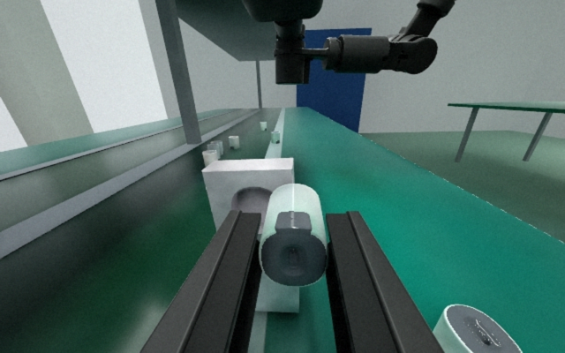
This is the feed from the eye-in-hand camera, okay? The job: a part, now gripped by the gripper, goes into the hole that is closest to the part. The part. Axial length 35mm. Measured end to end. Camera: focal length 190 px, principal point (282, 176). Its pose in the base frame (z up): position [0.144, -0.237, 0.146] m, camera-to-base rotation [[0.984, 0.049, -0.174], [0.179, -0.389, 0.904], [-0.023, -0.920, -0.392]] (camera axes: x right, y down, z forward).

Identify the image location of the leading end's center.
(294, 208)
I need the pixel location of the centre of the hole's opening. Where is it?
(256, 211)
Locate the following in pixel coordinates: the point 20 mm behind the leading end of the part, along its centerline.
(293, 233)
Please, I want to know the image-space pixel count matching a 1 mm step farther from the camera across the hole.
1.5
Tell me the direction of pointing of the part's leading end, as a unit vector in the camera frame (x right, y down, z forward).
[0.07, -0.39, 0.92]
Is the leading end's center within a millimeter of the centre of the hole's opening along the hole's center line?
Yes
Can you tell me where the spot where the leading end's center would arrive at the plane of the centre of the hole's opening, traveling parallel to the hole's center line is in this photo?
(294, 208)
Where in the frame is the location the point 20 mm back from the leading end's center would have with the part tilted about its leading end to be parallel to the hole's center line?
(293, 233)
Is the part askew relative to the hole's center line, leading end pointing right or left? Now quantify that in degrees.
1° left
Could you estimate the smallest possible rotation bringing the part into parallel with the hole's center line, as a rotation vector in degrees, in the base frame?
[0, 0, -1]
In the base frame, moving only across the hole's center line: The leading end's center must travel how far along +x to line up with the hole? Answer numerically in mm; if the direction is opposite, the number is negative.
-20.8
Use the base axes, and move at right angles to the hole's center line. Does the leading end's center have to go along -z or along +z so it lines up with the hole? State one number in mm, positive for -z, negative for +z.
+2.7
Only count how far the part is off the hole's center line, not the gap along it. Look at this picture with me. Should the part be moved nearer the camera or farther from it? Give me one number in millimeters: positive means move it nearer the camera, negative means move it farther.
-7.2 mm
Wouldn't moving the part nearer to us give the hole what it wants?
No
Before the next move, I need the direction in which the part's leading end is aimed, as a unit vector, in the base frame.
[-0.11, 0.99, 0.00]
